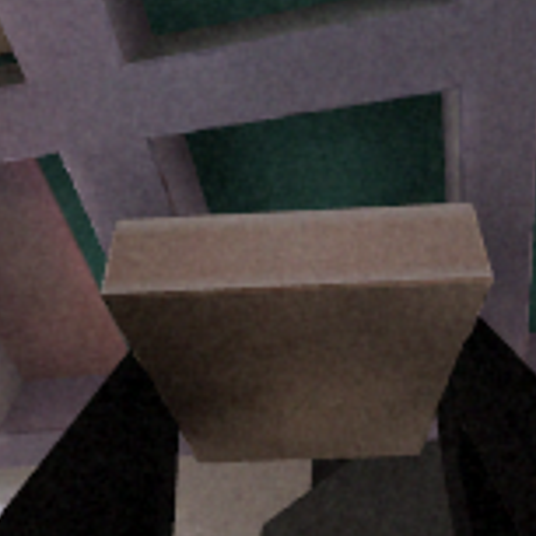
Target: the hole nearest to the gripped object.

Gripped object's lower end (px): [301, 331]
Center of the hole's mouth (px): [330, 285]
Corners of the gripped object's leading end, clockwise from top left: [114, 217], [473, 200], [411, 399], [202, 407]
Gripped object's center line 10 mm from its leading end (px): [303, 398]
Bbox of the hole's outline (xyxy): [147, 87, 467, 414]
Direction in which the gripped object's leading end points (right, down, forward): [-0.02, -0.80, 0.59]
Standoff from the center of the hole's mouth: 10.7 mm
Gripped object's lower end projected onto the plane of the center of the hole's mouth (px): [304, 285]
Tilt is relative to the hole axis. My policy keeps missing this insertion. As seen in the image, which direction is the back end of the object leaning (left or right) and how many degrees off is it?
Right, 4.5 degrees
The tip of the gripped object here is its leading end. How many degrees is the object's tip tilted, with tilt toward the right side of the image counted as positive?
-4.5°
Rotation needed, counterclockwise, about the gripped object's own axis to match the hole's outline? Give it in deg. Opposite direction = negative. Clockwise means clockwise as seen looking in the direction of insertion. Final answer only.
8.5
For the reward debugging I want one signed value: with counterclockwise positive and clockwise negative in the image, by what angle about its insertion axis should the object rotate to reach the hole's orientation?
8.5°
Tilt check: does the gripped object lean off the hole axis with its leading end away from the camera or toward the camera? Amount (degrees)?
Toward, 18.4°
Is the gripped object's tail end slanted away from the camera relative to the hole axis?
Yes
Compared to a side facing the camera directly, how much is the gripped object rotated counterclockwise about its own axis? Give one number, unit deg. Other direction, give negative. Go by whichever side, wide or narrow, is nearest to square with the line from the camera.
1.0
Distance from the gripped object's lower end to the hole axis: 4.0 mm
